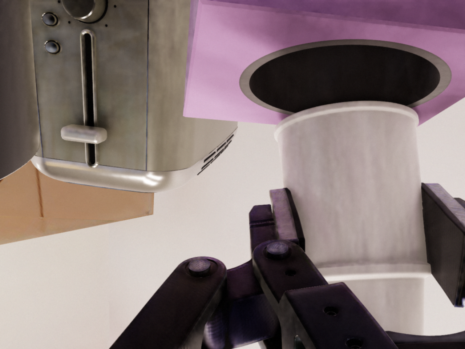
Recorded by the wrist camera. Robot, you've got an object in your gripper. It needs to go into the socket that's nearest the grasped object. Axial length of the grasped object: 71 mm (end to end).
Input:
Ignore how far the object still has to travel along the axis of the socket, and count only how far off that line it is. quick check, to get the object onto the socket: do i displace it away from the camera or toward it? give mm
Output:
toward the camera, 25.1 mm

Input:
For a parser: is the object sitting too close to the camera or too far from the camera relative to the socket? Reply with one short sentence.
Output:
It is too far from the camera.

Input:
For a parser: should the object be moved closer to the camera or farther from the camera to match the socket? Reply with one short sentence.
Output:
It should be moved closer to the camera.

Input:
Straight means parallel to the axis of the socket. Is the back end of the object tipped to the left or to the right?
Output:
right

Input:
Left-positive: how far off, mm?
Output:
-0.8 mm

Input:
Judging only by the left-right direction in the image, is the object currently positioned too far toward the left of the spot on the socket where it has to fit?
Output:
No

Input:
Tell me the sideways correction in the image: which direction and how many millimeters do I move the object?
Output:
Left, 0.8 mm
